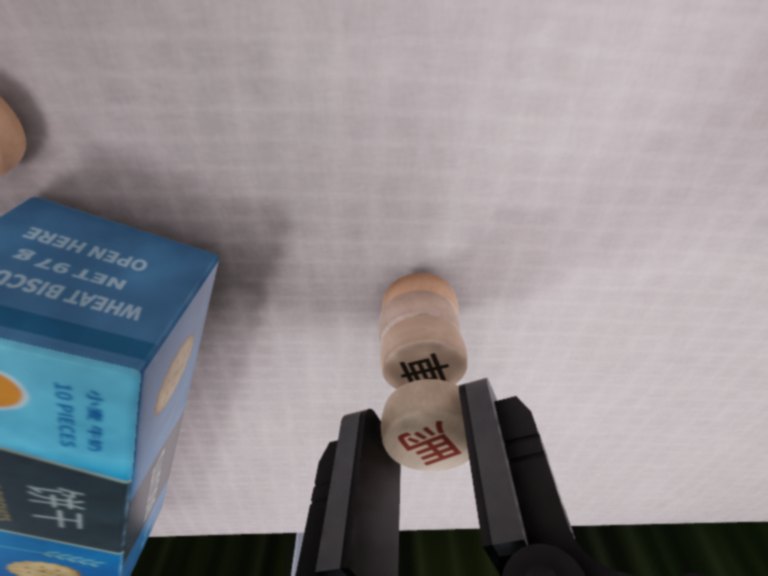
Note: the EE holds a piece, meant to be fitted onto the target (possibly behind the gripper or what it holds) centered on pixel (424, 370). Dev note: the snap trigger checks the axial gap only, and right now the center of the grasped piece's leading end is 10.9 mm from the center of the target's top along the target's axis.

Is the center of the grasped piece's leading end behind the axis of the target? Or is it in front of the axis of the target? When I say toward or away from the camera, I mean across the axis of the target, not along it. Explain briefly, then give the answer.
Leading end at (429, 409), target at (424, 370)
Gap along the axis ≈ 10.9 mm
Pushed straight on, it lands at (425, 376)
Its miss has a component of 5.7 px away from the viewer
Scale that way ≈ 2.18 px/mm
Offset = 5.7 / 2.18 = 2.6 mm
Answer: behind
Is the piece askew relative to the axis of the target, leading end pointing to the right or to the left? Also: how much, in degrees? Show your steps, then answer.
Leading end at (429, 409)
10 mm back along its center line: (431, 442)
If it were straight, that would be at (433, 445)
The difference has a component of 2.1 px to the left
At about 4.06 px/mm, that's 2.1 / 4.06 = 0.5 mm
Its rear end leans asin(0.5 / 10) = 3° that way, so its leading end points to the right
Answer: right, 3°
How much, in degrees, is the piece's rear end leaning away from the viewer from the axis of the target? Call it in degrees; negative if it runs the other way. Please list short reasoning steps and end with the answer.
Leading end at (429, 409)
10 mm back along its center line: (431, 442)
If it were straight, that would be at (433, 445)
The difference has a component of 2.8 px toward the viewer
At about 2.06 px/mm, that's 2.8 / 2.06 = 1.4 mm
Its rear end leans asin(1.4 / 10) = 8° that way, so its leading end points away from the viewer
Answer: -8
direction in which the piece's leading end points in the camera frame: [0.05, -0.55, 0.83]
